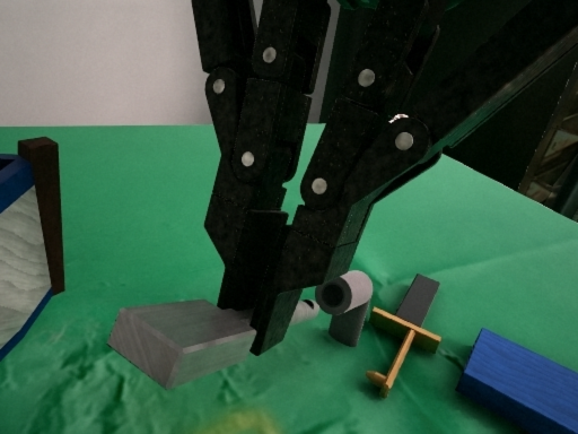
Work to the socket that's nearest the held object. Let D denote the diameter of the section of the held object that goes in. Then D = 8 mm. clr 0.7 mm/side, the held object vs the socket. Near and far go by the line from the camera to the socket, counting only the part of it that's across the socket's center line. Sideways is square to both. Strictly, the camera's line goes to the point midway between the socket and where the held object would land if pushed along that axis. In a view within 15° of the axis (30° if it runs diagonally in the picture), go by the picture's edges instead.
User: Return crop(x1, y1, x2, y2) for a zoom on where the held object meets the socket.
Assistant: crop(280, 250, 400, 370)
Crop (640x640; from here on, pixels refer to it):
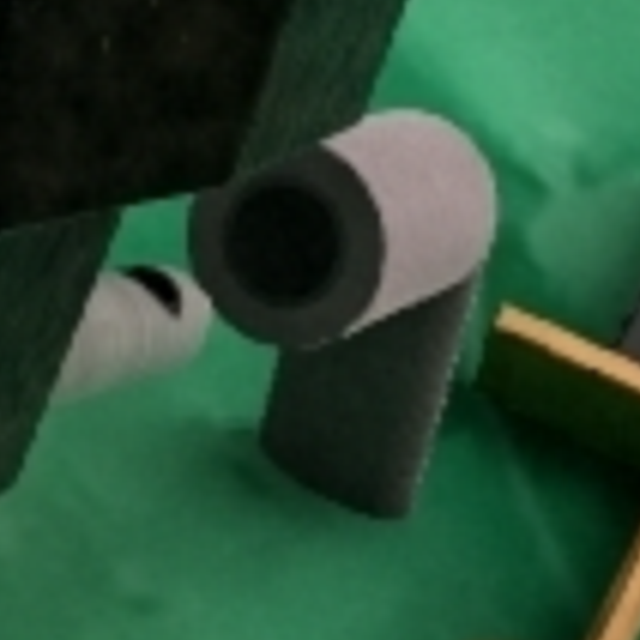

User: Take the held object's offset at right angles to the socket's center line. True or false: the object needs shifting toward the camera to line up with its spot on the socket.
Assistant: True

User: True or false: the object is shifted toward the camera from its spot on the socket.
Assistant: False

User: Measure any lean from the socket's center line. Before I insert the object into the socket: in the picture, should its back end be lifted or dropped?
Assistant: Dropped

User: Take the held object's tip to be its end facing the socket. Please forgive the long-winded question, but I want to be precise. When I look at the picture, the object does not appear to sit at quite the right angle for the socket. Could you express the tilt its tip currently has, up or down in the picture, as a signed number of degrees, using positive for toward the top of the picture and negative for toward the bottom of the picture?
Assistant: -3°

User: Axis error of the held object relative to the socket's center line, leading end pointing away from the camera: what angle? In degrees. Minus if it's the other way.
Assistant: 2

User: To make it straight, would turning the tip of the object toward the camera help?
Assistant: Yes

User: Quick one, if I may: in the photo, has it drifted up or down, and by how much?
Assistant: Down, 3 mm
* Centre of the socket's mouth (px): [283, 241]
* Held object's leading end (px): [194, 309]
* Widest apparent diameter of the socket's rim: 116 px
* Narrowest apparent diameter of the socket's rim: 105 px
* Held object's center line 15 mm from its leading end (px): [119, 327]
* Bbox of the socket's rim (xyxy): [230, 184, 337, 298]
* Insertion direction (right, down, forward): [0.44, 0.06, 0.90]
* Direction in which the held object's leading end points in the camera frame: [0.42, 0.11, 0.90]
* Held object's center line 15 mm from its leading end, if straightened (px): [114, 338]
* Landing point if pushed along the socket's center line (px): [263, 284]
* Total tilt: 4 degrees
